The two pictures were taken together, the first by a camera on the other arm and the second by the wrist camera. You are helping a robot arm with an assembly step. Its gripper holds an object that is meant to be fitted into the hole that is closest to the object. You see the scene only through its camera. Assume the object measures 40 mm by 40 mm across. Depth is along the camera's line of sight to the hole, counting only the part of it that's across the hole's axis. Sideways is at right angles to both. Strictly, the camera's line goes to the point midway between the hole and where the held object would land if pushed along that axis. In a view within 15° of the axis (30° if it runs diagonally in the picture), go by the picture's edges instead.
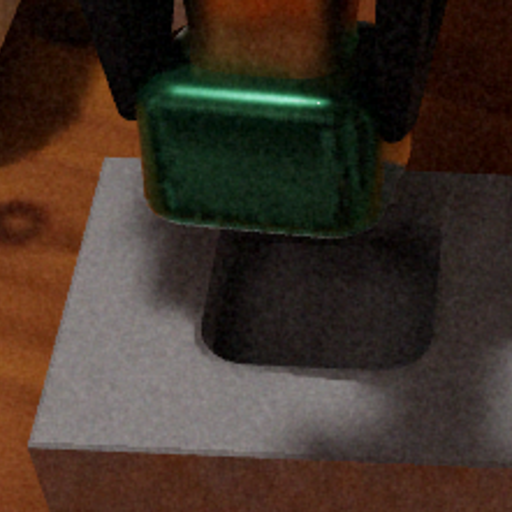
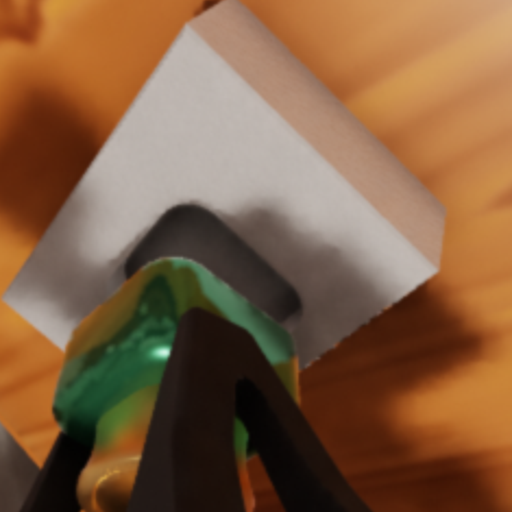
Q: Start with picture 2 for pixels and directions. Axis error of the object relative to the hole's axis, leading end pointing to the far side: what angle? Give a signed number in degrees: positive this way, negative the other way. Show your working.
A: Leading end at x=180, y=341
10 mm back along its center line: x=177, y=376
If it were straight, that would be at x=164, y=368
The difference has a component of 2.3 px to the far side
At about 3.61 px/mm, that's 2.3 / 3.61 = 0.6 mm
Its back end leans asin(0.6 / 10) = 3° that way, so its leading end points to the near side
Answer: -3
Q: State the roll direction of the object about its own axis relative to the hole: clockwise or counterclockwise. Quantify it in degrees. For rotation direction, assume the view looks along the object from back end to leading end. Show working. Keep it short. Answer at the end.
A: Across its leading end, its midline runs from x=108, y=293 to x=244, y=384
Matched to the hole, that would run from x=103, y=299 to x=250, y=379
So it's rolled about 6° clockwise
Answer: clockwise, 6°
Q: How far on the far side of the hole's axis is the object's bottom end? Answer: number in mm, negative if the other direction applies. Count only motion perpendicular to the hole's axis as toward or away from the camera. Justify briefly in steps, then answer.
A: Picture 2: leading end at x=180, y=341, hole at x=199, y=303
Picture 1: leading end at x=282, y=185, hole at x=324, y=280
Let g be the gap along the axis, d the offset away from picture 2's camera, and s the offset to the right in picture 2
s ≈ 1.1 mm
In picture 2 it looks 9.1 mm out along the axis: 0.58 g + 0.81 d = 9.1
In picture 1 it looks -5.5 mm across the axis (right is positive): 1.0 d - 0.03 s = -5.5
Solving: g = 23.3 mm, d = -5.5 mm
Answer: -5.5
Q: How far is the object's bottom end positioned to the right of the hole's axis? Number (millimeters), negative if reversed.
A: 1.1
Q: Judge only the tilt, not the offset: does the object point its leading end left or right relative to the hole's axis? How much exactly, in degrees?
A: left, 18°
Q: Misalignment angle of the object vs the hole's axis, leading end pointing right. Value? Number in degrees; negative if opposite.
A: -18
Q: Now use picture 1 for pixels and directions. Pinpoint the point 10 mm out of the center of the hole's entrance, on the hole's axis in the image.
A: x=320, y=242
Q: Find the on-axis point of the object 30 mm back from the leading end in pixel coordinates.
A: x=273, y=14
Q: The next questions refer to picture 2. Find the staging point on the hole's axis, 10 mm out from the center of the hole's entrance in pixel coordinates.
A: x=185, y=324
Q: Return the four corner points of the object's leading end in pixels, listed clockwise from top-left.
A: x=56, y=340, x=171, y=237, x=310, y=342, x=187, y=419
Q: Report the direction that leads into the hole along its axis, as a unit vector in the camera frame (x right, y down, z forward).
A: [0.36, -0.60, 0.71]
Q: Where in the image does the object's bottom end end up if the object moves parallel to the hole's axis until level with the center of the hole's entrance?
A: x=212, y=289
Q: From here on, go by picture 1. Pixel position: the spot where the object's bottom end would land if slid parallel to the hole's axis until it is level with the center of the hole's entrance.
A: x=293, y=279
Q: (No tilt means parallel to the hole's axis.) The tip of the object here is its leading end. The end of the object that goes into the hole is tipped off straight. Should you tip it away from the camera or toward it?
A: away
